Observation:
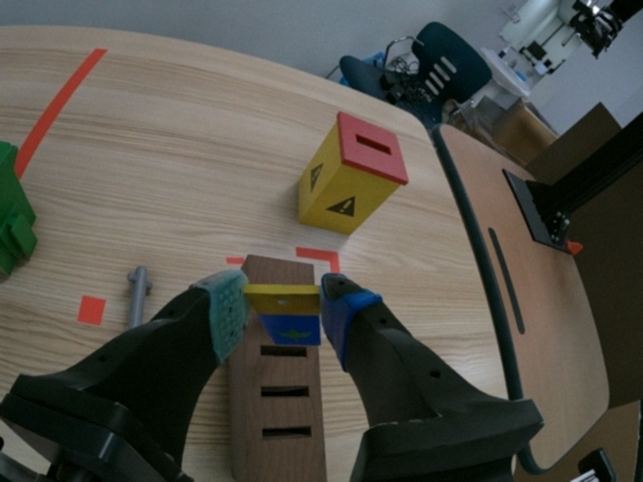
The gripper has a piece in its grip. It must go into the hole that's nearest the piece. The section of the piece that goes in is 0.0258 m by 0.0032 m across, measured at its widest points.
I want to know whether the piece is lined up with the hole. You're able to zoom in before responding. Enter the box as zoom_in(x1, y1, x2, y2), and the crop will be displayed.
zoom_in(240, 120, 520, 400)
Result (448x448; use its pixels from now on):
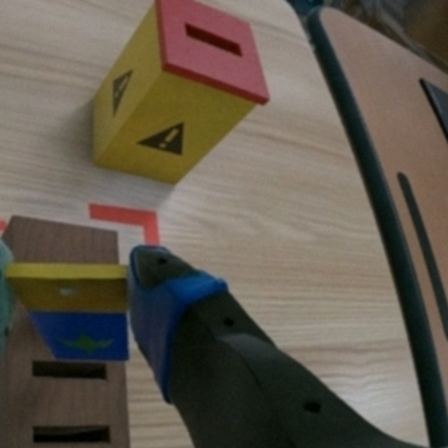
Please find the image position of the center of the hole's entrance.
[69, 370]
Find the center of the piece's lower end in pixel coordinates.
[92, 356]
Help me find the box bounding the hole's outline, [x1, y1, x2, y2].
[30, 360, 106, 380]
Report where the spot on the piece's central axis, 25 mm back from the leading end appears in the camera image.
[86, 336]
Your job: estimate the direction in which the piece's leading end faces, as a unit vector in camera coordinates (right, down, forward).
[0.01, 0.53, 0.85]
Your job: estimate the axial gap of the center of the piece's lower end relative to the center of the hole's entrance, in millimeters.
13 mm
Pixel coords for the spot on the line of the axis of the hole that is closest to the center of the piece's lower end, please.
[81, 364]
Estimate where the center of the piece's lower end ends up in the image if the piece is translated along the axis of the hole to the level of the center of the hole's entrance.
[79, 362]
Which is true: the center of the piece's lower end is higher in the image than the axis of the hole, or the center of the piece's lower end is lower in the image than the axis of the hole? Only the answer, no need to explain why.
Higher
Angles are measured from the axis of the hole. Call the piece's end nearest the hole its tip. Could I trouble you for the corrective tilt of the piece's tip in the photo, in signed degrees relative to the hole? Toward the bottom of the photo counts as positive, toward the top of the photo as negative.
-14°
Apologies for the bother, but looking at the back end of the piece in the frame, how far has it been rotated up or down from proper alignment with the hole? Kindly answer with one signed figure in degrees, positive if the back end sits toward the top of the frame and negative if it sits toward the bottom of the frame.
+14°
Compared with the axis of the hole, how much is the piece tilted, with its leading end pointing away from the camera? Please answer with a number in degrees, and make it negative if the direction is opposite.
22
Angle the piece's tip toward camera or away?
toward
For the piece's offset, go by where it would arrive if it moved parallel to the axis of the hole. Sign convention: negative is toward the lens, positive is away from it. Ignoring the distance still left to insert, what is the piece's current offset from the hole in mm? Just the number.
5
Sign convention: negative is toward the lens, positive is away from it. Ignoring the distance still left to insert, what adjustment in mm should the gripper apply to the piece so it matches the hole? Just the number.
-5
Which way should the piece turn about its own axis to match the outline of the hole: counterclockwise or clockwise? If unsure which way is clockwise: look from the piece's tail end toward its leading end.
Counterclockwise
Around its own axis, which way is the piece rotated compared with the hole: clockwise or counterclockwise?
Clockwise
